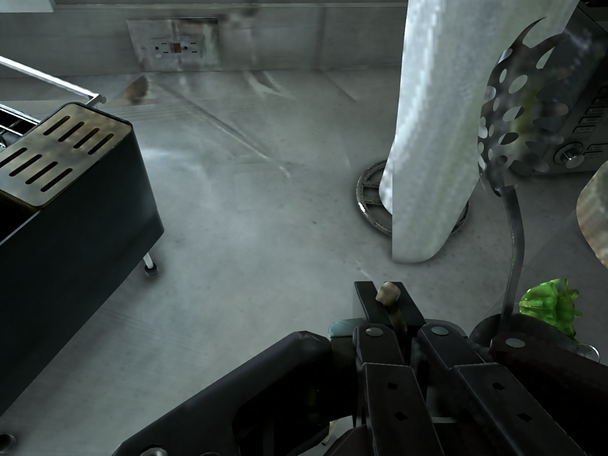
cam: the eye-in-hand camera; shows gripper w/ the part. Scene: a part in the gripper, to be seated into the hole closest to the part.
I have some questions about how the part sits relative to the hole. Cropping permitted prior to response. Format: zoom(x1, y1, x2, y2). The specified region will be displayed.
zoom(280, 356, 380, 456)
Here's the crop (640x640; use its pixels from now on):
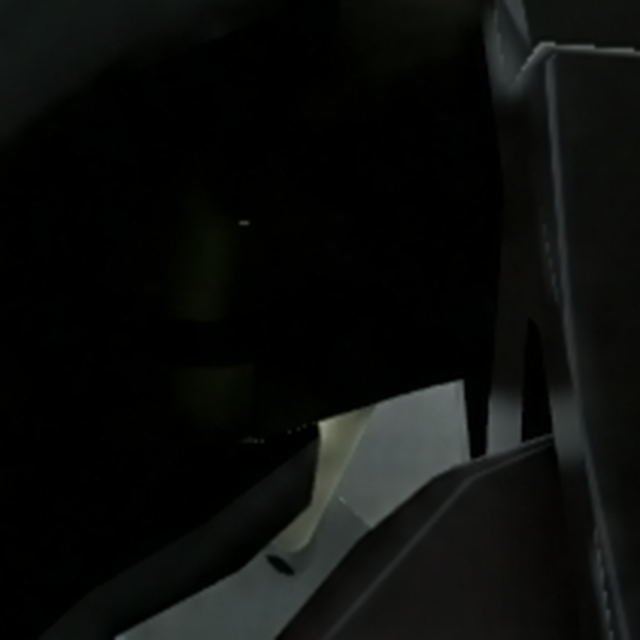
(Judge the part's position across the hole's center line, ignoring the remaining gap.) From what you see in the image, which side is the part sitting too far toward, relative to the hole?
The left
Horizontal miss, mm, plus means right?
-1 mm
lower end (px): [288, 528]
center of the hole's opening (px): [289, 544]
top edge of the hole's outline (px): [289, 513]
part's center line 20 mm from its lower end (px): [303, 492]
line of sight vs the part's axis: 12 deg
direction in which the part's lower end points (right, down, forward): [-0.05, 0.60, 0.80]
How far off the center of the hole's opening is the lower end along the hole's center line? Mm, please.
Can't tell exactly when looking along the axis: roughly 0 to 11 mm. A side view would settle it.
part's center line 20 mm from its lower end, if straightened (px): [304, 492]
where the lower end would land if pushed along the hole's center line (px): [284, 537]
